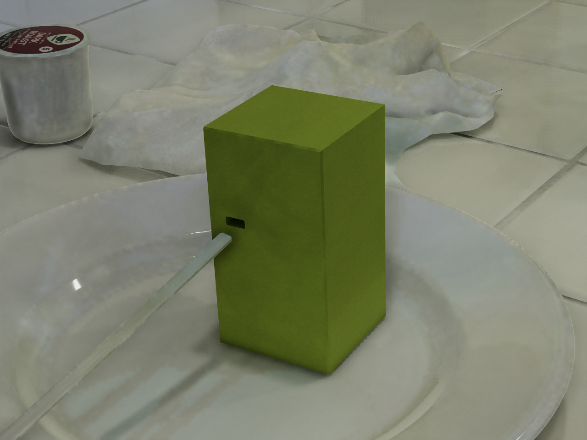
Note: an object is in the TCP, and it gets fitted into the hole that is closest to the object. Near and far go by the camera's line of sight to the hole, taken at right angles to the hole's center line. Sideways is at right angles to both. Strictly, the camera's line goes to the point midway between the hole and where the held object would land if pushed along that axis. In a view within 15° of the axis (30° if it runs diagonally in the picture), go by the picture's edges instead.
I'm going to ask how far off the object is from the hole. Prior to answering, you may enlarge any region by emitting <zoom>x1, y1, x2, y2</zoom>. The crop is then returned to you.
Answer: <zoom>150, 200, 250, 300</zoom>
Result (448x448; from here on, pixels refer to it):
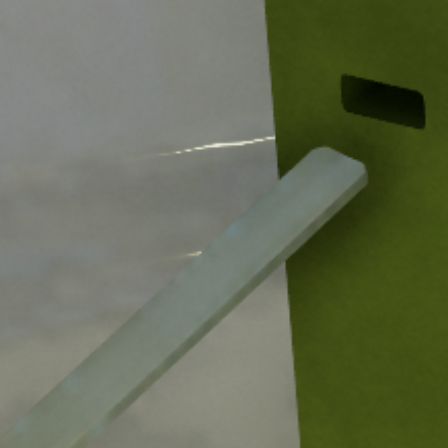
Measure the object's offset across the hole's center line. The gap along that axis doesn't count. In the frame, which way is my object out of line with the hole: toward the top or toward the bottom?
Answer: bottom
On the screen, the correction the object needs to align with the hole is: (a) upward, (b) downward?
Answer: (a) upward
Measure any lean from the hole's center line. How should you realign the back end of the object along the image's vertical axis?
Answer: Tilt it up
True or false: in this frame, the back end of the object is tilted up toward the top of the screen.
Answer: False
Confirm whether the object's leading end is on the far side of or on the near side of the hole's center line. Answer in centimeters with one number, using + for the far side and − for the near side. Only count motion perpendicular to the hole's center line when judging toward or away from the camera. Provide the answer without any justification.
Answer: +0.24
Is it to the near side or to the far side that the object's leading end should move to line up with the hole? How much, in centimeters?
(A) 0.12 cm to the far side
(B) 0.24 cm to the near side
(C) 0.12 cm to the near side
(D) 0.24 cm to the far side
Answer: B
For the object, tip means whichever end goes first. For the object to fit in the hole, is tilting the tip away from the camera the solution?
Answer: Yes
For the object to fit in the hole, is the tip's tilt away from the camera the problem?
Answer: No
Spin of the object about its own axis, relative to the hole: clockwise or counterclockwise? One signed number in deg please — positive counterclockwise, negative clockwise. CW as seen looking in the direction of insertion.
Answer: -6
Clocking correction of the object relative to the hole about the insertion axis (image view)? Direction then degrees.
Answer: CCW 6 deg
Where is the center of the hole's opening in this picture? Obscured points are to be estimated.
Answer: [382, 101]
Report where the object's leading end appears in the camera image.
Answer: [345, 161]
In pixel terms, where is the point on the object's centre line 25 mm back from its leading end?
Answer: [104, 380]
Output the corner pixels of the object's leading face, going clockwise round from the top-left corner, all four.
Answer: [317, 142], [371, 167], [373, 180], [320, 155]
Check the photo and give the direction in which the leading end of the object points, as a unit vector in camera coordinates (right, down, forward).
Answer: [0.61, -0.57, 0.55]
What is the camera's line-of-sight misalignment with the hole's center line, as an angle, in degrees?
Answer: 43 degrees
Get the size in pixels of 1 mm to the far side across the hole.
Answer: 10.6
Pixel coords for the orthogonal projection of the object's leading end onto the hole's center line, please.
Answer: [350, 125]
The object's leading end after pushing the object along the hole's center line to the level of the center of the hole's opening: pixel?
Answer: [377, 137]
